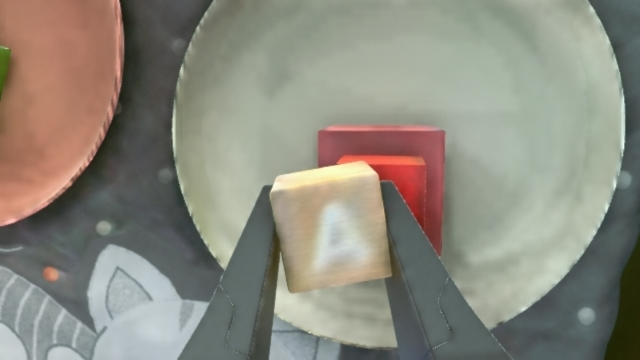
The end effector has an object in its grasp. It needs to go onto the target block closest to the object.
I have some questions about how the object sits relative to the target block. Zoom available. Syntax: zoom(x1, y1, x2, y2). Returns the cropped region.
zoom(180, 50, 470, 340)
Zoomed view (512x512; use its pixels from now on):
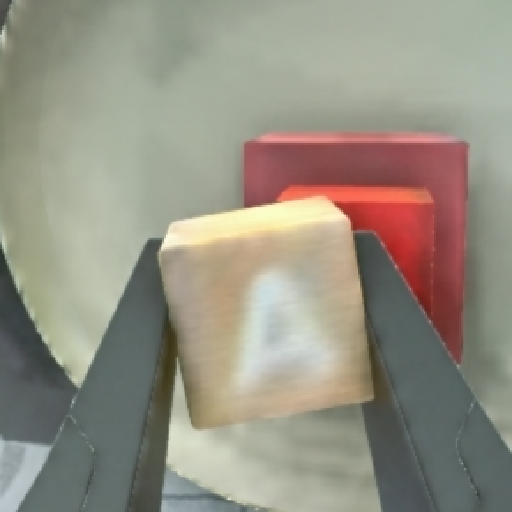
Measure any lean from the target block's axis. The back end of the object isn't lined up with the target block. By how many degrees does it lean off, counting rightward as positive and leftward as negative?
+10°
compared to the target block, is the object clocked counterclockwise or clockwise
counterclockwise
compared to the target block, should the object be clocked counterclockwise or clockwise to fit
clockwise
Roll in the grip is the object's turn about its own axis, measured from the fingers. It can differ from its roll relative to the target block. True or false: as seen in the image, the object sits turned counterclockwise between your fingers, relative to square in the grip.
True
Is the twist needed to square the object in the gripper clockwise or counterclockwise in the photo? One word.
clockwise
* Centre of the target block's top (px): (352, 279)
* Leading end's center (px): (261, 284)
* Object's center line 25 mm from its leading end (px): (268, 320)
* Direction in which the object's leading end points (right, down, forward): [-0.03, -0.15, 0.99]
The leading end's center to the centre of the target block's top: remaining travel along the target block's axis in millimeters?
Can't tell exactly from nearly end-on: roughly 0 to 16 mm. A look from the side would settle it.
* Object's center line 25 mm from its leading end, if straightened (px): (241, 320)
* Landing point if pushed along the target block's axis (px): (266, 276)
